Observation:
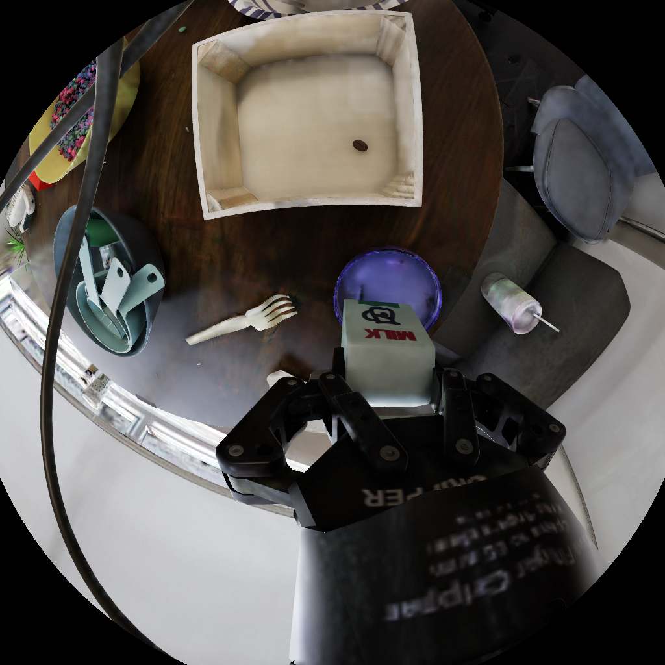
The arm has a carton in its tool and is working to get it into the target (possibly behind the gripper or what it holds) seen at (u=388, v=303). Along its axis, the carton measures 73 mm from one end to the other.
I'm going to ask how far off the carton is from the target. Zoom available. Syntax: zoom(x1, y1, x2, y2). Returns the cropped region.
zoom(200, 190, 470, 460)
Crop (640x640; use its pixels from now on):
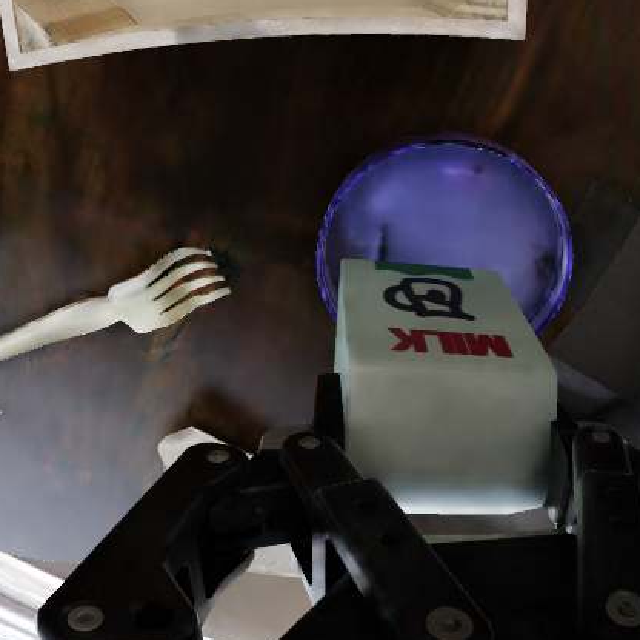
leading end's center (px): (413, 331)
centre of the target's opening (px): (447, 269)
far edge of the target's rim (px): (460, 370)
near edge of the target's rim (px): (427, 145)
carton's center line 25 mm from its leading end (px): (422, 376)
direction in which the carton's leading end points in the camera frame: [0.03, -0.54, 0.84]
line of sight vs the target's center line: 28.5°
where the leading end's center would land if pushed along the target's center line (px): (409, 292)
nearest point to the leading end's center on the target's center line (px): (456, 307)
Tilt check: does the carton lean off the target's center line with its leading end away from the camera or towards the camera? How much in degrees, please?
1.2° away
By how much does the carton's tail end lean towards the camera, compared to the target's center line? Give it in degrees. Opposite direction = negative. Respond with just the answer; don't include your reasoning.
+1.2
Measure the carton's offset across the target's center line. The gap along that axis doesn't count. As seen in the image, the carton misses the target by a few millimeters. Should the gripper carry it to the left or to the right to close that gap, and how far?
To the right, 15.1 mm
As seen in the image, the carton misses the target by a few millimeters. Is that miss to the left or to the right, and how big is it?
To the left, 15.1 mm
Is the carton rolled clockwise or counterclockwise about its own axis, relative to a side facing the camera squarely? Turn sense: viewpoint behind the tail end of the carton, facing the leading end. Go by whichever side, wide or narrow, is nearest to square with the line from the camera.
clockwise
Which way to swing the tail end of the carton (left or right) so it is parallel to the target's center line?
left
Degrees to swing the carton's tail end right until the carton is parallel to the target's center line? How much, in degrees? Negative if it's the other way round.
-3.8
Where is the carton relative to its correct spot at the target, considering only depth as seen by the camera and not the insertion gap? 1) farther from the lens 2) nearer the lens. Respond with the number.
1
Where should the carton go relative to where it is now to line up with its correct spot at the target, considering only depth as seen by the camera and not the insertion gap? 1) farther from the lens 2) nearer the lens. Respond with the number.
2
